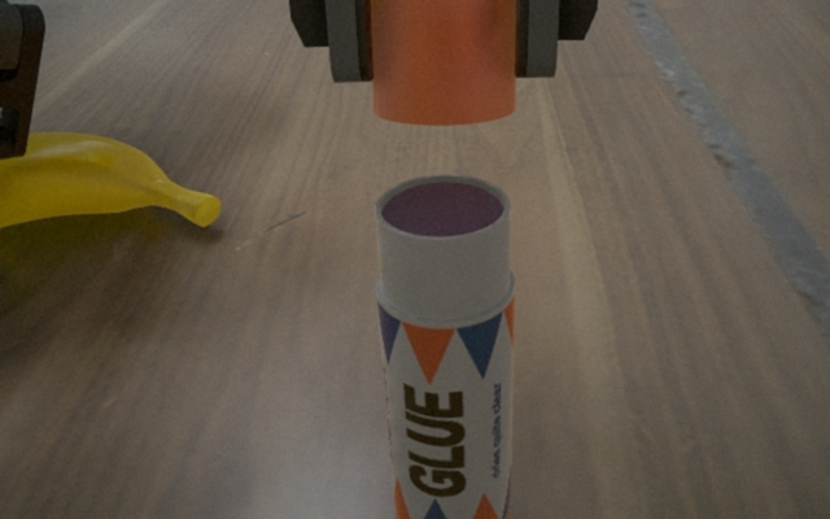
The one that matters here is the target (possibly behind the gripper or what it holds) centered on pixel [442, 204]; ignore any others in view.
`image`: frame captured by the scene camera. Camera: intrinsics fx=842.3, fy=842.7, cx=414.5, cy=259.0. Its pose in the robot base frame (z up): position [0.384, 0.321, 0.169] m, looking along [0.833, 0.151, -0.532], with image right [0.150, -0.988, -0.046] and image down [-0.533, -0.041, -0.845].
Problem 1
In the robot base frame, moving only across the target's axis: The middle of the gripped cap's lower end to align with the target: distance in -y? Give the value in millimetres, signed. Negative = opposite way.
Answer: 1.2
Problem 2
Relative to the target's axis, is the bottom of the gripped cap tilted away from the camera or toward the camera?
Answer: Toward
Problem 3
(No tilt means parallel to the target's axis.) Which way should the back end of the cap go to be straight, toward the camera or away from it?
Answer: Toward the camera, by 9.9°.
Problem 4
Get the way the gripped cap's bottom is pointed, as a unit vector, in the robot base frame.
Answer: [-0.17, -0.01, -0.99]
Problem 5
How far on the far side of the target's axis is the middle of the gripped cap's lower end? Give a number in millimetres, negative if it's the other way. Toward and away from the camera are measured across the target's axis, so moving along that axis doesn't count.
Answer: 15.8
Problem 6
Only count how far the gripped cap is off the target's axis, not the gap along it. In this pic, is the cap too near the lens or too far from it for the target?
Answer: Too far
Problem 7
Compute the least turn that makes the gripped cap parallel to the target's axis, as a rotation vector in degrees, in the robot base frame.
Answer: [0, -10, 0]
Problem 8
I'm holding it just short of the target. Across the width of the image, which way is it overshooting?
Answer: To the right.
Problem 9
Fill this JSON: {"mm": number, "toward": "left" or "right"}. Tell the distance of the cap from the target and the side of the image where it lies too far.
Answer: {"mm": 0.9, "toward": "right"}
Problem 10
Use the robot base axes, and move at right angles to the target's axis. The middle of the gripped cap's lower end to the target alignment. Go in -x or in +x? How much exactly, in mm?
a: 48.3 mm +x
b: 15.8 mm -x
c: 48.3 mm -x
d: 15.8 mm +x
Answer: b
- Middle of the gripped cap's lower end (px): (444, 109)
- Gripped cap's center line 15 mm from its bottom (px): (443, 28)
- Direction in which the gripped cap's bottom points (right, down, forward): [0.02, 0.92, 0.38]
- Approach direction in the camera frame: [0.05, 0.85, 0.53]
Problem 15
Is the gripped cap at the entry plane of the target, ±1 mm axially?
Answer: No
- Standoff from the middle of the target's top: 12.0 mm
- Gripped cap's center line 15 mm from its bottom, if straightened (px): (442, 31)
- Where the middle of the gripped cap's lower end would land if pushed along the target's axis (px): (446, 166)
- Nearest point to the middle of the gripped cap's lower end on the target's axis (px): (440, 143)
